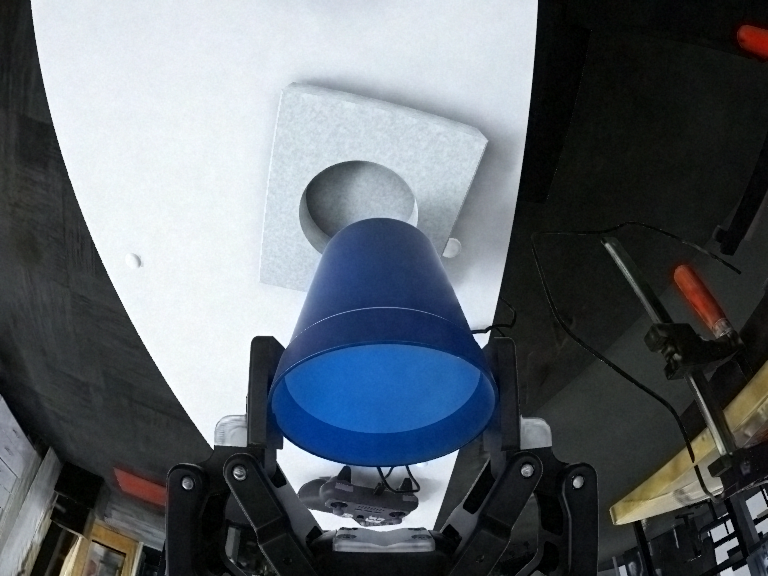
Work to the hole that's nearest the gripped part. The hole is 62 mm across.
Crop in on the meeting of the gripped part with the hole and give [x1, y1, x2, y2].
[190, 60, 580, 450]
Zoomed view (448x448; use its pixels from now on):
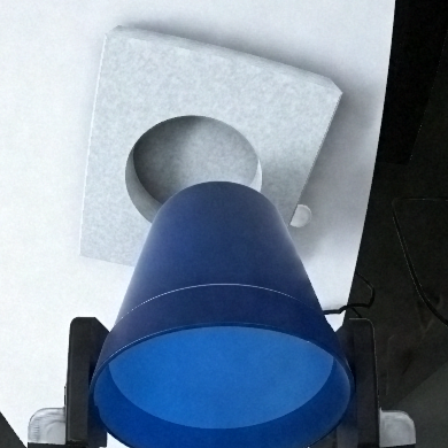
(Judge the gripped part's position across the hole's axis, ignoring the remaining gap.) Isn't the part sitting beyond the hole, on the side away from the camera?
Yes
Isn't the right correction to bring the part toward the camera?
Yes
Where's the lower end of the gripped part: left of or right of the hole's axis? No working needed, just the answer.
Right
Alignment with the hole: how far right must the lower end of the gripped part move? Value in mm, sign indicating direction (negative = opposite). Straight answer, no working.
-12
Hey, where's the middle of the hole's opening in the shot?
(192, 180)
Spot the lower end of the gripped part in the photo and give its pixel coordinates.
(218, 238)
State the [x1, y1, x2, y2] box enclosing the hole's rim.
[125, 115, 261, 236]
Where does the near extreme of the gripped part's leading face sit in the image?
(222, 179)
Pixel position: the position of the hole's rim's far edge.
(190, 236)
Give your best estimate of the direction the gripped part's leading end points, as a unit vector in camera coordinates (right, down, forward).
[-0.02, -0.63, 0.78]
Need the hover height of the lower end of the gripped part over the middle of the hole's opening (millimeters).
24 mm
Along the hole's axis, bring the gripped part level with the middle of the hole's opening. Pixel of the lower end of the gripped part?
(218, 208)
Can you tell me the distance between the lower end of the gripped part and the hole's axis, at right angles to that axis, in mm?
19 mm
